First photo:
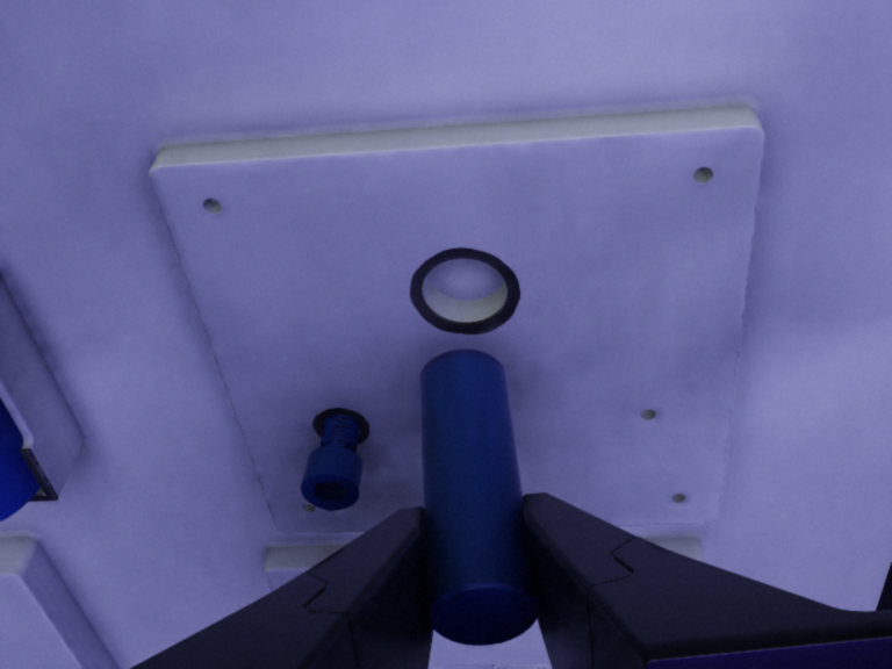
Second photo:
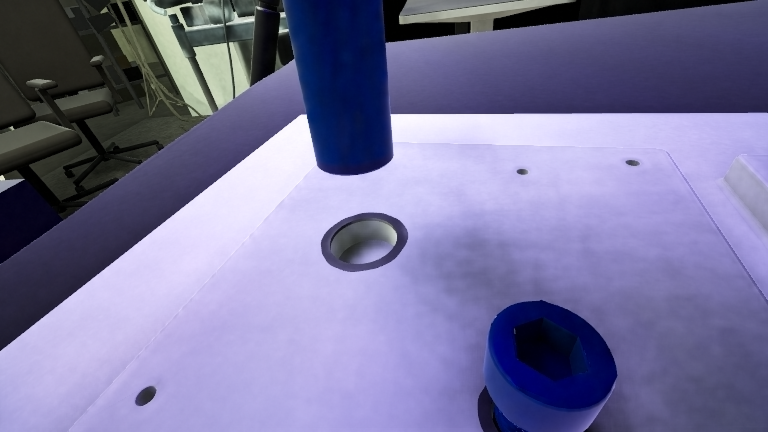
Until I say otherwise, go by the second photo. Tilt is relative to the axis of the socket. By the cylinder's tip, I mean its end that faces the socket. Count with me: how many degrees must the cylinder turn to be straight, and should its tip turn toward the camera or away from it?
5 degrees, away from the camera.
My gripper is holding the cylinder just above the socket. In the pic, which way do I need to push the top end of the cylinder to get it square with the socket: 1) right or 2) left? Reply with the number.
2
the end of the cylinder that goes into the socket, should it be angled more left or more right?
right
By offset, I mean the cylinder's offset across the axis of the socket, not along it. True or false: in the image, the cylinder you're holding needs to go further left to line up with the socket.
True
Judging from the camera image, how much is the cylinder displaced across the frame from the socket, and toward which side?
2.1 mm toward the right
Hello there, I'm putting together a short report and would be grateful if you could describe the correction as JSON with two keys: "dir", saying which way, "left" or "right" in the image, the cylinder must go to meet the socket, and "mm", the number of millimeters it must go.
{"dir": "left", "mm": 2.1}
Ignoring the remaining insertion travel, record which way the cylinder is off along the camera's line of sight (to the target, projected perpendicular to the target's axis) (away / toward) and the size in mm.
Toward, 0.8 mm
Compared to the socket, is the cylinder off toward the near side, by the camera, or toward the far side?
Toward the near side, 0.8 mm.
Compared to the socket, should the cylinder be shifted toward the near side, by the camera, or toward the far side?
Toward the far side, 0.8 mm.
